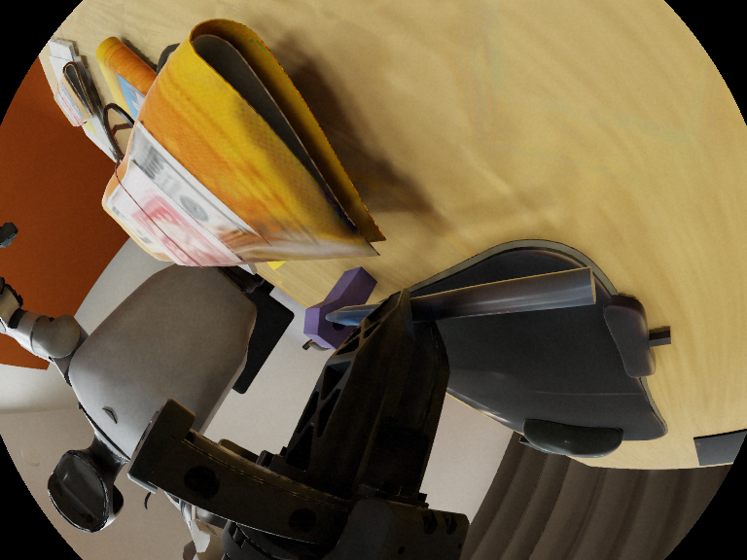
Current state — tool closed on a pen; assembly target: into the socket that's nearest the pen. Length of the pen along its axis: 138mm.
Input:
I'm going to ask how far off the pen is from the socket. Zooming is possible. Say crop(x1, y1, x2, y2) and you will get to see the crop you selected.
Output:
crop(270, 250, 370, 350)
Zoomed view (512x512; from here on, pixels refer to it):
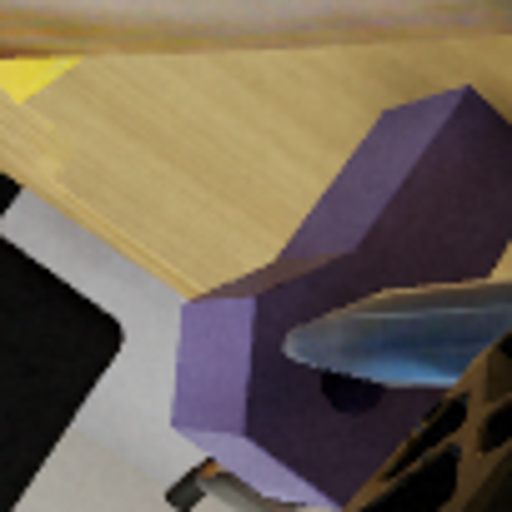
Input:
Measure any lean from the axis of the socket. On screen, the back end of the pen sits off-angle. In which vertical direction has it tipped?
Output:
Up
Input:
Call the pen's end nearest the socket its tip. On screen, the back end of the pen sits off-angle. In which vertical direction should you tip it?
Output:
Down
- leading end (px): (298, 344)
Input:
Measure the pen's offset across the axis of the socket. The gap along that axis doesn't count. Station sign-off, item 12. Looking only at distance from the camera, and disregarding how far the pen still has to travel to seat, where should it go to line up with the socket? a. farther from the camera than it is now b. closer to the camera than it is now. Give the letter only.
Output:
a
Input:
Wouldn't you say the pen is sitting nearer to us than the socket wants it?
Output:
Yes
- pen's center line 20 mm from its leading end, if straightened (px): (383, 343)
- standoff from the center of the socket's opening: 1.6 mm
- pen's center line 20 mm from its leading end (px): (388, 336)
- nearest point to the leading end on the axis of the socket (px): (360, 377)
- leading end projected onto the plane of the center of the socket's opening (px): (292, 345)
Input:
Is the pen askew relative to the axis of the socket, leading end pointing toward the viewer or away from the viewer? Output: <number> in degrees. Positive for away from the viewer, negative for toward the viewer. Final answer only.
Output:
-1.9
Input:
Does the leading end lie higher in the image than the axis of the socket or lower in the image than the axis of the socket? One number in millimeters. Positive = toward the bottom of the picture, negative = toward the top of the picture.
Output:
-3.9
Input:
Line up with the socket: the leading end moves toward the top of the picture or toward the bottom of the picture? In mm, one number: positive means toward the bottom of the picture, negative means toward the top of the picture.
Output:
3.9
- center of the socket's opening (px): (354, 377)
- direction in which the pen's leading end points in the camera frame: [-0.61, 0.16, 0.78]
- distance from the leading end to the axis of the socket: 9.1 mm
